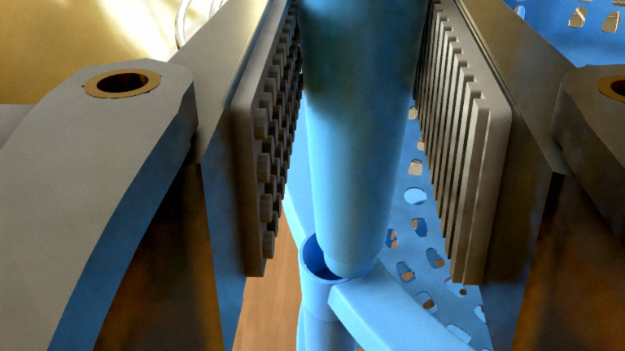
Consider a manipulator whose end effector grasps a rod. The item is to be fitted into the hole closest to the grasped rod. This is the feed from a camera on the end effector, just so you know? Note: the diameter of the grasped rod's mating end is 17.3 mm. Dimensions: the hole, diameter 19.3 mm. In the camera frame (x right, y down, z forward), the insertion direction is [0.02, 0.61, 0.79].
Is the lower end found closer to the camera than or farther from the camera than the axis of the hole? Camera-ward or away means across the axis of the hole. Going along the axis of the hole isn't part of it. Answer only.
closer

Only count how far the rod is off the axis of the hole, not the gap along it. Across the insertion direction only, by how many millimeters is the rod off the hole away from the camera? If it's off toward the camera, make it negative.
-2.3 mm

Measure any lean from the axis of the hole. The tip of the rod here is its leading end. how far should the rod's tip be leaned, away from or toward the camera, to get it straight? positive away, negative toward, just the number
-8°

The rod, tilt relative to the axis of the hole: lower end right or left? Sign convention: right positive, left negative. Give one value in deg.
1
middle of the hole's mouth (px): (332, 253)
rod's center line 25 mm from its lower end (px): (351, 221)
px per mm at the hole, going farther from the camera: 2.6
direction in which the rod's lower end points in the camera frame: [0.04, 0.50, 0.87]
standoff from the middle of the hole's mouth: 3.9 mm
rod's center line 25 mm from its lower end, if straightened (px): (353, 211)
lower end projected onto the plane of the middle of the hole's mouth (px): (349, 260)
